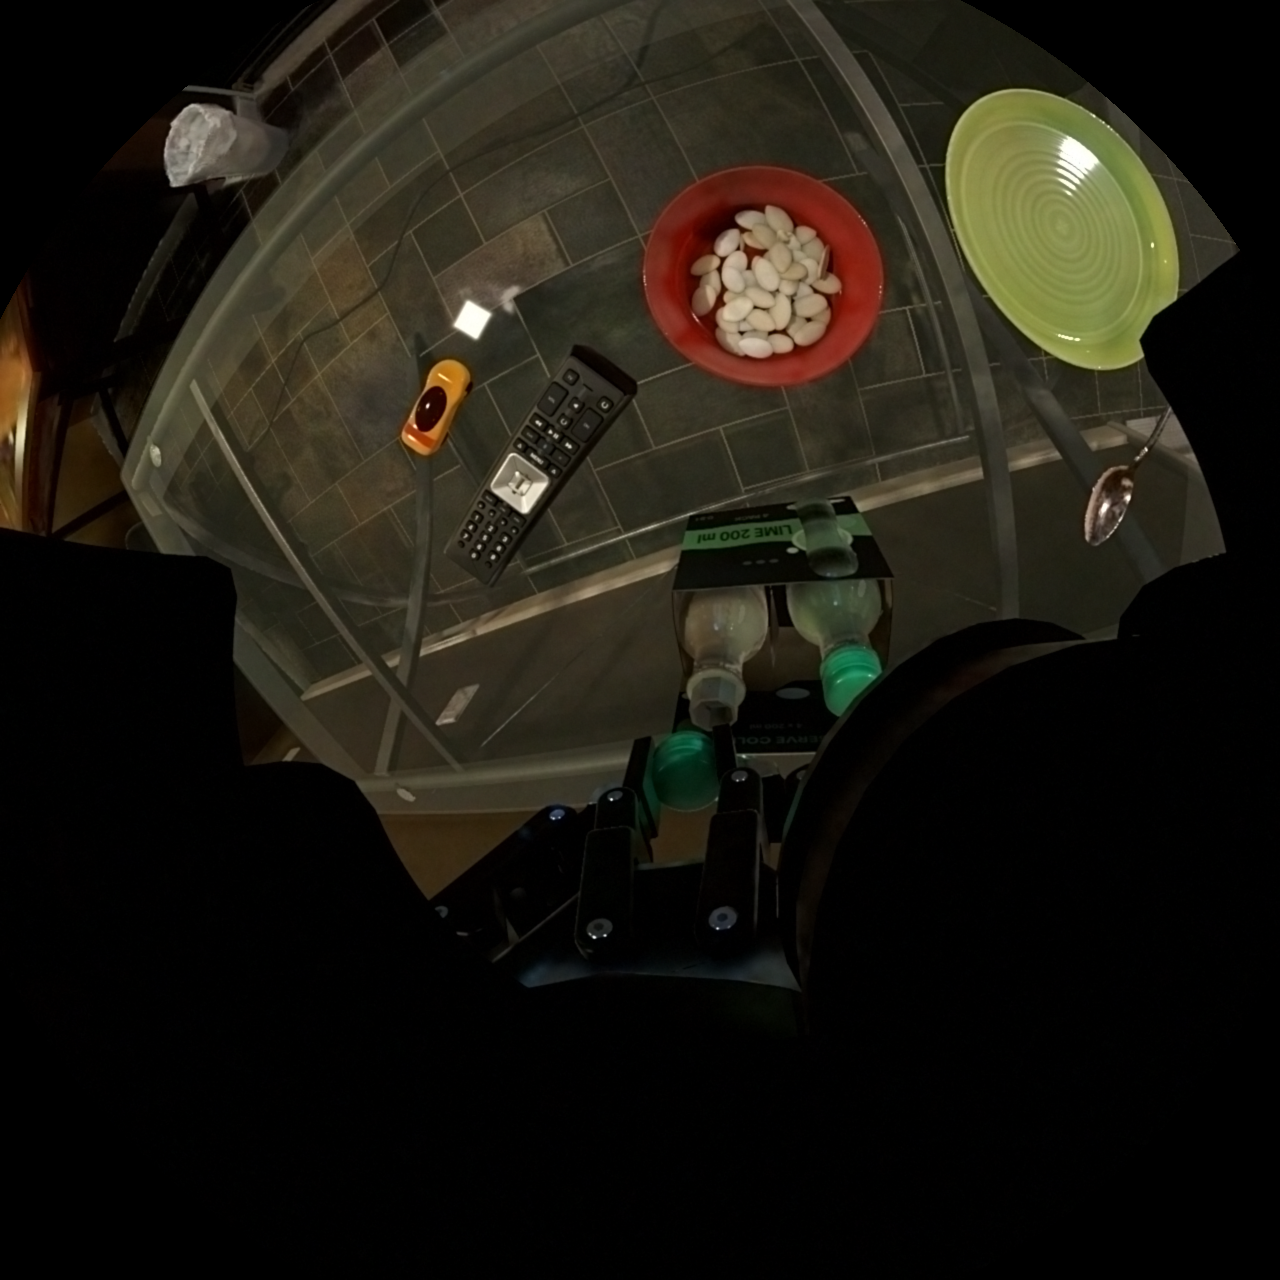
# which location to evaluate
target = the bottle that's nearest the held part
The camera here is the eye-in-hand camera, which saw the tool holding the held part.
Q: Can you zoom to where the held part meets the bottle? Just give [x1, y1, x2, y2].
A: [570, 650, 760, 840]
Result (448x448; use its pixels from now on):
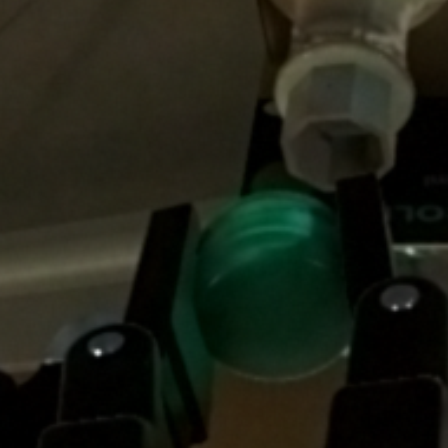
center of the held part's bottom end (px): [276, 257]
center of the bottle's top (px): [337, 153]
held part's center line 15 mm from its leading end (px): [275, 313]
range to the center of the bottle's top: 21.0 cm
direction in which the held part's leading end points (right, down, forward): [0.09, -0.35, 0.93]
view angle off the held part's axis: 34°
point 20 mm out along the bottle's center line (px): [326, 237]
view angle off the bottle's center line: 45°
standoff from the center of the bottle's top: 28.1 mm
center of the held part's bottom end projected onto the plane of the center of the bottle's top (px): [295, 136]

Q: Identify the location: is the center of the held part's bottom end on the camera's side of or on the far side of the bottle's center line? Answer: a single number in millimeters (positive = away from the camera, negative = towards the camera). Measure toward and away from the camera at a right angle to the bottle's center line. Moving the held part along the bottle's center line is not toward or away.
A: -2.9

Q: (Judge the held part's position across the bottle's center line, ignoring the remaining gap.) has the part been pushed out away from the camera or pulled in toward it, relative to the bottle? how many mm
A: pulled in toward the camera, 2.9 mm

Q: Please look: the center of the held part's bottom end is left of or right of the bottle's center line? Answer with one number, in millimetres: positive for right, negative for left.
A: -7.8

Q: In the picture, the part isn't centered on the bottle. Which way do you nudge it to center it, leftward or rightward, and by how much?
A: Rightward, 7.8 mm

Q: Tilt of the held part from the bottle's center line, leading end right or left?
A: left

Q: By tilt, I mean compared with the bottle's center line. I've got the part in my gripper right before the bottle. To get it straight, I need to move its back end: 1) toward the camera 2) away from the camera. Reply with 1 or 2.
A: 2
